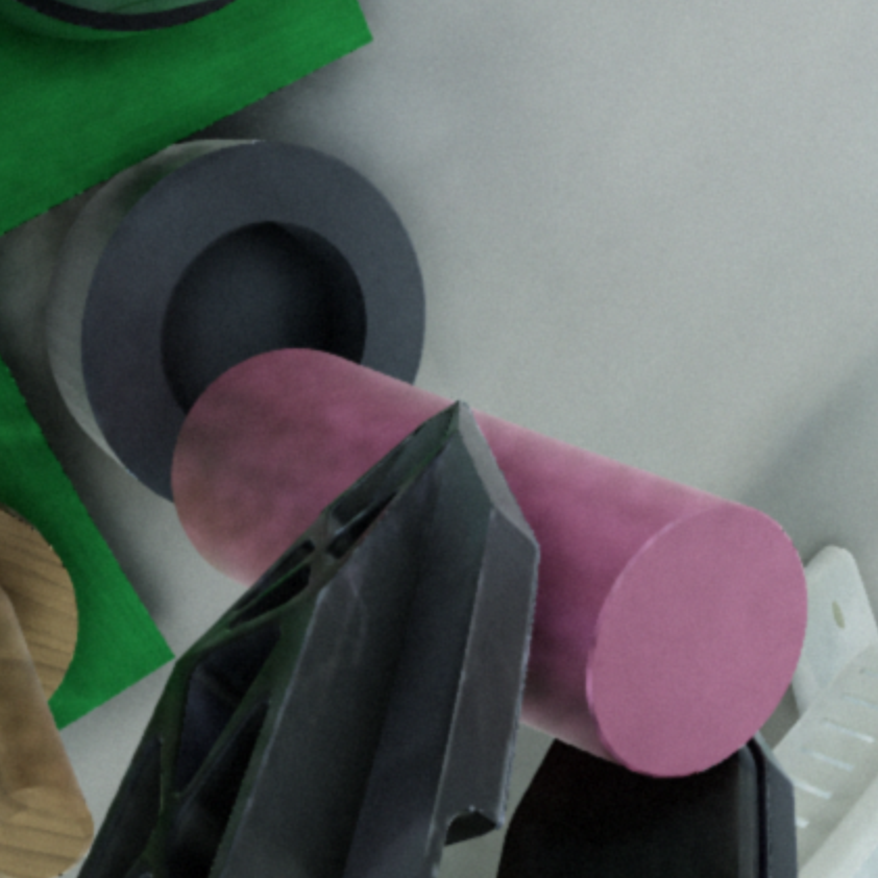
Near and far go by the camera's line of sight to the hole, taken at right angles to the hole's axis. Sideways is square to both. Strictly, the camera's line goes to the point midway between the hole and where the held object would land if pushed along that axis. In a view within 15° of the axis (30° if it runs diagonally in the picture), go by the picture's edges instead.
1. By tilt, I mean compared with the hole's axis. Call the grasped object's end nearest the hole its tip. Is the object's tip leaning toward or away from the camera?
It's leaning away from the camera.
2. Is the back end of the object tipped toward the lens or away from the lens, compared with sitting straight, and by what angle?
Toward the lens, 12°
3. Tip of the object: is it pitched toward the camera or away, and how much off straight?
Away, 12°
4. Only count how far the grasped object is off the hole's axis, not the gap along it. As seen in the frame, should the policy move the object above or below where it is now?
Above
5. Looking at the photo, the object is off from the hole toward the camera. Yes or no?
Yes
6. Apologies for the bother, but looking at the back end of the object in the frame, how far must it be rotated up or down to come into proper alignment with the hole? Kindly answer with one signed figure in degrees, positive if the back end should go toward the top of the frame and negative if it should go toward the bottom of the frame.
-3°
